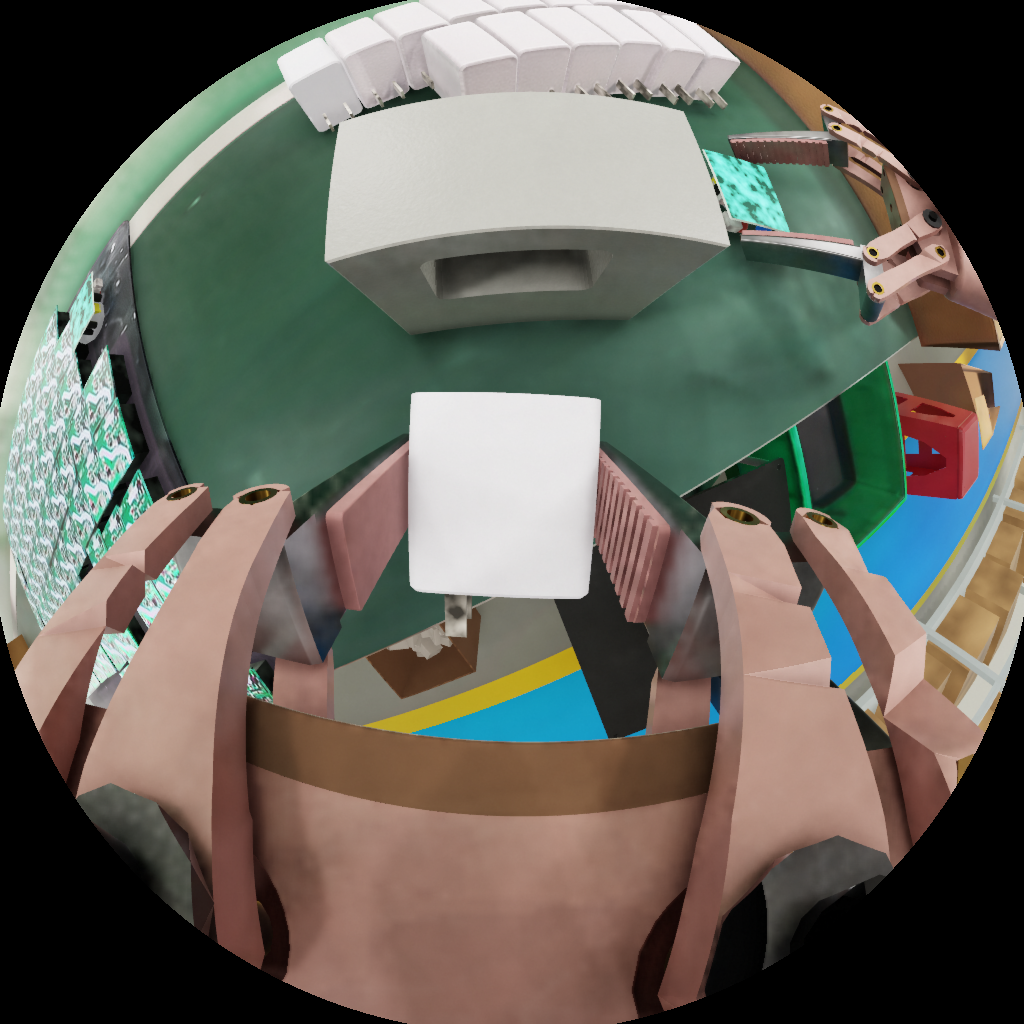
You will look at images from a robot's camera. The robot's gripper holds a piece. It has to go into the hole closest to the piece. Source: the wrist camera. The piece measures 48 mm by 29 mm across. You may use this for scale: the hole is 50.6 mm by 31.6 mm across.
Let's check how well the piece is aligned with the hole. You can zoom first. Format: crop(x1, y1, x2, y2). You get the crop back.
crop(190, 100, 770, 680)
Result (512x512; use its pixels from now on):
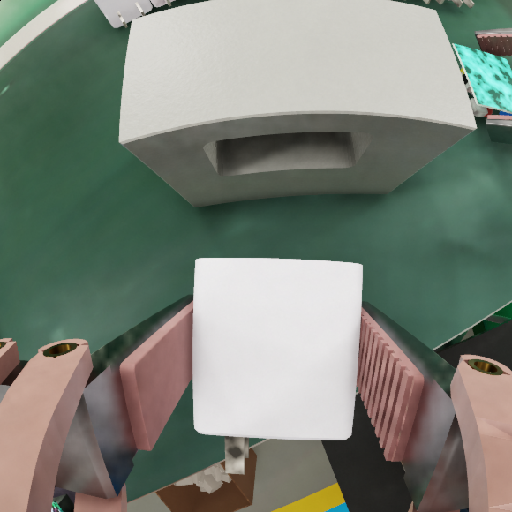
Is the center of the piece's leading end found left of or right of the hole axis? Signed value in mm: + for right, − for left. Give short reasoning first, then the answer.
Leading end at [279, 266], hole at [288, 153]
Gap along the axis ≈ 38.3 mm
Pushed straight in, it lands at [269, 154]
Its miss has a component of 19.1 px left
Scale that way ≈ 3.09 px/mm
Offset = 19.1 / 3.09 = 6.2 mm
Answer: -6.2
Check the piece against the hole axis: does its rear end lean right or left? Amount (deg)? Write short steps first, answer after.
Leading end at [279, 266]
50 mm back along its center line: [273, 420]
If it were straight, that would be at [292, 415]
The difference has a component of 18.5 px left
At about 2.95 px/mm, that's 18.5 / 2.95 = 6.3 mm
Its rear end leans asin(6.3 / 50) = 7° that way, so its leading end points right
Answer: left, 7 degrees
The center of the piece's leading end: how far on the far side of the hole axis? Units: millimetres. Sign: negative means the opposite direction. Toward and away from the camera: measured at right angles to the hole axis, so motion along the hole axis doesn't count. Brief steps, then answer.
Leading end at [279, 266], hole at [288, 153]
Gap along the axis ≈ 38.3 mm
Pushed straight in, it lands at [269, 154]
Its miss has a component of 0.8 px toward the camera
Scale that way ≈ 1.15 px/mm
Offset = 0.8 / 1.15 = 0.7 mm
Answer: -0.7
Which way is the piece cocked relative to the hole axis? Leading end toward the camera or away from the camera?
away
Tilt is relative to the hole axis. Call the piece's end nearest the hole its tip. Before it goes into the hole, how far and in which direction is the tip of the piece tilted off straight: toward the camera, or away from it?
6° away from the camera
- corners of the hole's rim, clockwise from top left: [200, 143], [377, 133], [353, 168], [219, 177]
